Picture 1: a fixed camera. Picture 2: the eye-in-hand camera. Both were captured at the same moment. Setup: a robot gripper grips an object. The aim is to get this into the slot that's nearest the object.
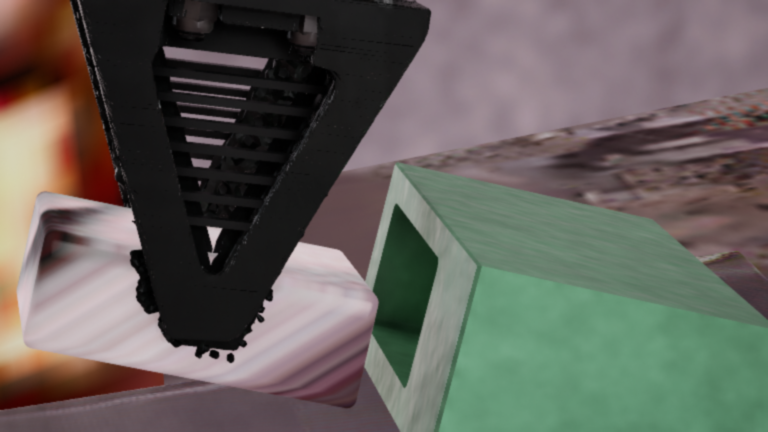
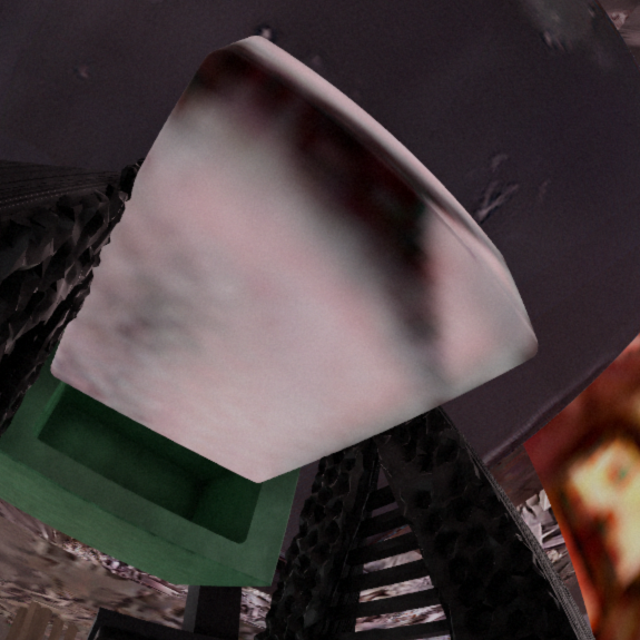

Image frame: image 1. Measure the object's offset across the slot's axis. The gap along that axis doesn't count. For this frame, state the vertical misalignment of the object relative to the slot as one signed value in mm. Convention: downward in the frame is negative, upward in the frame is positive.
-9.5 mm
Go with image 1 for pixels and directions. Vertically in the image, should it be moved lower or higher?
Higher
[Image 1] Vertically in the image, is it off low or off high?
Low
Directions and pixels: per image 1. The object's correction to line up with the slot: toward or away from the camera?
Away
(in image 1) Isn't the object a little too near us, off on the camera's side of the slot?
Yes
